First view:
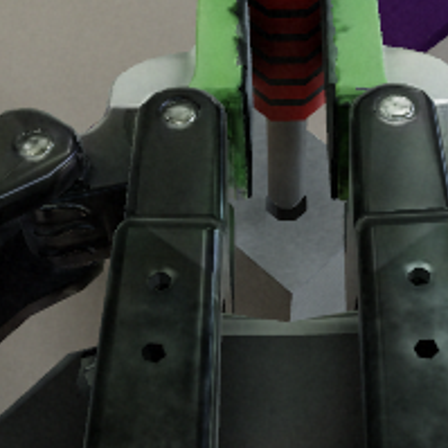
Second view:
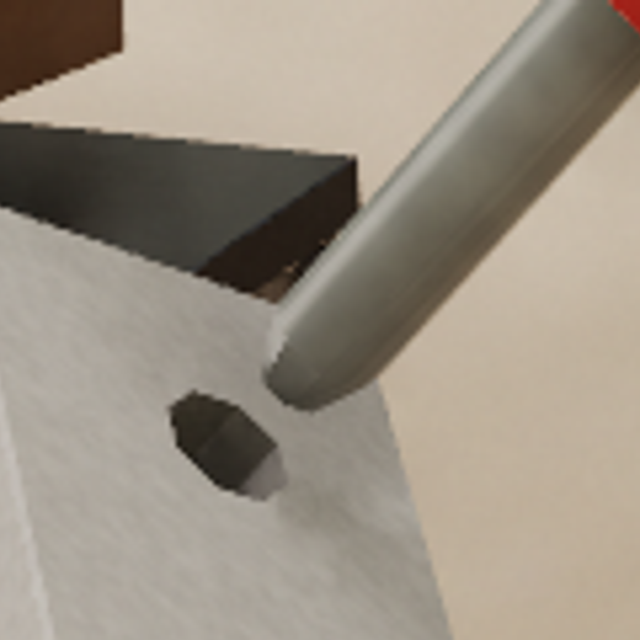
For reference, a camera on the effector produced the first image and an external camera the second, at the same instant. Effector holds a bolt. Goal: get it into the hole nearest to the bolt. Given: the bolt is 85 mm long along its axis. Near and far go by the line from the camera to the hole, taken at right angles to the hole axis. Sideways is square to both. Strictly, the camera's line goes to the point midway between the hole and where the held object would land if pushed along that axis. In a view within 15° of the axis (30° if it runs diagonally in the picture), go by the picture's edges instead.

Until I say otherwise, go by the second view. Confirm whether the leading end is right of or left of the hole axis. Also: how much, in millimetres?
0.6 mm right
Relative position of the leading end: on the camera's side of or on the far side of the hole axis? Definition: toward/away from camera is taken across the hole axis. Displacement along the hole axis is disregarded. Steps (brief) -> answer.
The second view: leading end at (289, 386), hole at (228, 445)
The first view: leading end at (286, 200), hole at (286, 203)
Let g be the gap along the axis, d the offset away from the second view's camera, and s the offset to the right in the second view
s ≈ 0.6 mm
In the second view it looks 5.8 mm out along the axis: 0.85 g + 0.53 d = 5.8
In the first view it looks 0.6 mm out along the axis: 0.49 g - 0.86 d - 0.17 s = 0.6
Solving: g = 5.4 mm, d = 2.3 mm
Answer: Far side
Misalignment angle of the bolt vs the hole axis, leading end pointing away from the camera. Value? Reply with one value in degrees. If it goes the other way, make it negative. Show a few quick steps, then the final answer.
Leading end at (289, 386)
30 mm back along its center line: (551, 89)
If it were straight, that would be at (553, 77)
The difference has a component of 9.8 px towards the camera
At about 7.09 px/mm, that's 9.8 / 7.09 = 1.4 mm
Its tail end leans asin(1.4 / 30) = 3° that way, so its leading end points away from the camera
Answer: 3
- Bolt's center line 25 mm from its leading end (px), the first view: (286, 138)
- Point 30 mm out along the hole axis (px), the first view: (290, 134)
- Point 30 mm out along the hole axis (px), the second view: (486, 142)
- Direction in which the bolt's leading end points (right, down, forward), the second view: [-0.49, 0.58, 0.65]
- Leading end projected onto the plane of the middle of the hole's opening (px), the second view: (245, 437)
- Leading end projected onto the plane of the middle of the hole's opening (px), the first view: (285, 211)
